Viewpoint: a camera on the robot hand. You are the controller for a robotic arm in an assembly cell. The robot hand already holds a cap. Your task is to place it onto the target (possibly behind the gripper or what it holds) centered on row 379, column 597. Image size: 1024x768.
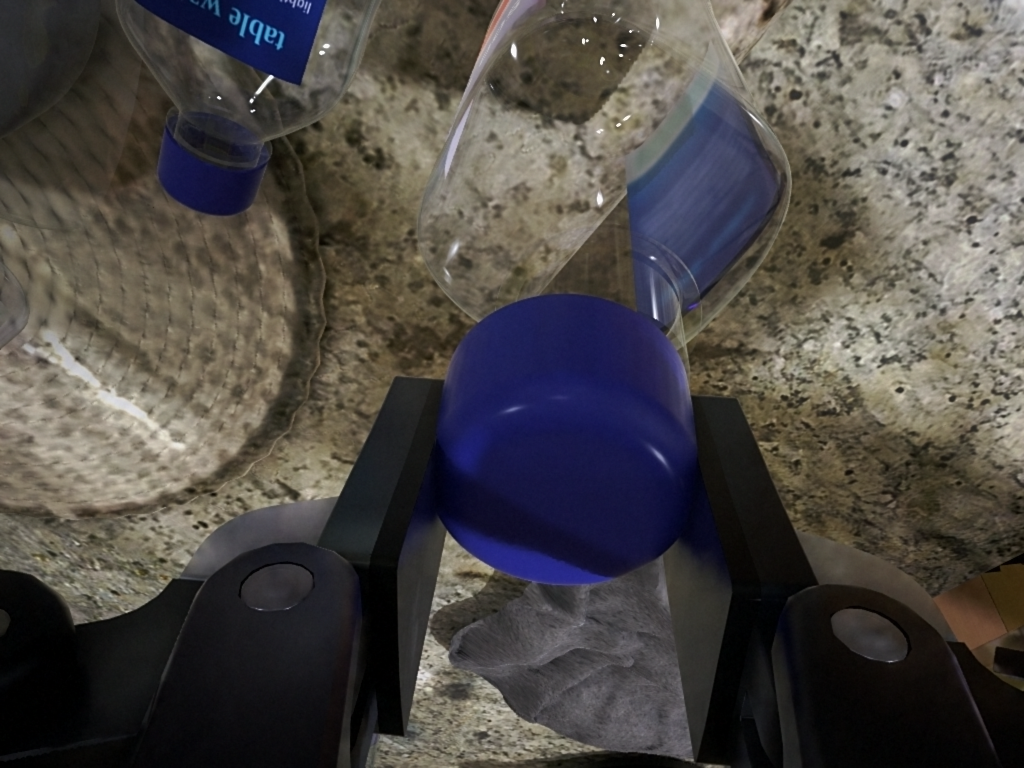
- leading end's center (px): (565, 398)
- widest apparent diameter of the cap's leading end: 242 px
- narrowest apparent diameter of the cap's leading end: 193 px
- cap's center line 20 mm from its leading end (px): (560, 509)
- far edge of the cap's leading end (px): (565, 486)
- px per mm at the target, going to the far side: 5.5
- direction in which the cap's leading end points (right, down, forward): [0.08, -0.59, 0.81]
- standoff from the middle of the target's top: 7.8 mm
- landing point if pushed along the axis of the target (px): (566, 361)

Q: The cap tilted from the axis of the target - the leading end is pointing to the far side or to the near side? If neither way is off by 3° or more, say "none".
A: far side

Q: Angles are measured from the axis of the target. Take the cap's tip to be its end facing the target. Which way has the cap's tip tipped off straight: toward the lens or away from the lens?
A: Away from the lens, by 3.8°.

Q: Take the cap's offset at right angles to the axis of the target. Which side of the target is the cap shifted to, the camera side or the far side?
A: The camera side, 3.2 mm.

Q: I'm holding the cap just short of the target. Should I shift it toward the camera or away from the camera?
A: I should shift it away from the camera.
